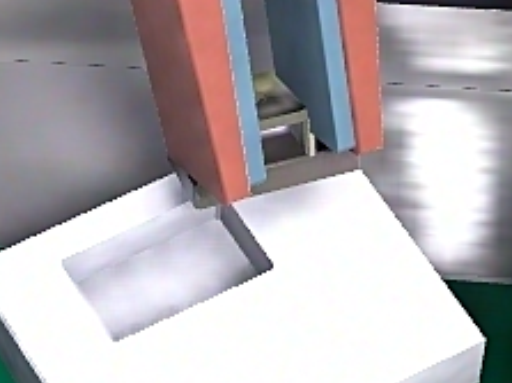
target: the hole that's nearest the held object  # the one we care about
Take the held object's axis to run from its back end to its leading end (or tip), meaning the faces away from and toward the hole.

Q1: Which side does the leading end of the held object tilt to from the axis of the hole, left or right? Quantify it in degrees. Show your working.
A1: Leading end at [263, 162]
10 mm back along its center line: [259, 110]
If it were straight, that would be at [265, 124]
The difference has a component of 6.9 px left
At about 6.58 px/mm, that's 6.9 / 6.58 = 1.0 mm
Its back end leans asin(1.0 / 10) = 6° that way, so its leading end points right
So: Right, 6°
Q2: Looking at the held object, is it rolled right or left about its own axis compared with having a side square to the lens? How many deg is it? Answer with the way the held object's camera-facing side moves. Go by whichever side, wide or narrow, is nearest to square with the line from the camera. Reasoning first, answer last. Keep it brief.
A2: Across its leading end, its midline runs from [181, 183] to [345, 142]
Square to the camera, that would run from [177, 169] to [350, 156]
So it's rolled about 16° right
So: Right, 16°
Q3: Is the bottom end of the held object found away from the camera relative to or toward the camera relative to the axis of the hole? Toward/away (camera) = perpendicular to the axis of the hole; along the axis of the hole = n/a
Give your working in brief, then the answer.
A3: Leading end at [263, 162], hole at [167, 264]
Gap along the axis ≈ 6.7 mm
Pushed straight in, it lands at [261, 188]
Its miss has a component of 80.2 px away from the camera
Scale that way ≈ 5.29 px/mm
Offset = 80.2 / 5.29 = 15.2 mm
So: Away
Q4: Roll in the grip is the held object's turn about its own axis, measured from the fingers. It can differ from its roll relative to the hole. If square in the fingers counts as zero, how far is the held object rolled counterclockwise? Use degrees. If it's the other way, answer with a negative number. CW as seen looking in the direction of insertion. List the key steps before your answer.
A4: Across its leading end, its midline runs from [181, 183] to [345, 142]
Square in the fingers, that would run from [186, 190] to [339, 135]
So it's rolled about 9° clockwise
So: -9
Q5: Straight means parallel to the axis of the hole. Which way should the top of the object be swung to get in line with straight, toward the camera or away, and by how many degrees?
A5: Toward the camera, 18°
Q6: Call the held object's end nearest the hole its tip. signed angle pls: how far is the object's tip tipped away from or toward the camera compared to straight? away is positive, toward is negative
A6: -18°
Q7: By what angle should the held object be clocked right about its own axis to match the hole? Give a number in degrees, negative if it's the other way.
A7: 12
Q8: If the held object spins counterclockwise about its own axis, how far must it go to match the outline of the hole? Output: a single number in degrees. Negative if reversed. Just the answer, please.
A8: 12
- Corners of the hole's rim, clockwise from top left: [58, 261], [219, 187], [276, 267], [113, 343]
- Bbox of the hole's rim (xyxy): [58, 187, 276, 343]
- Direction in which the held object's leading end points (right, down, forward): [0.12, 0.79, 0.60]
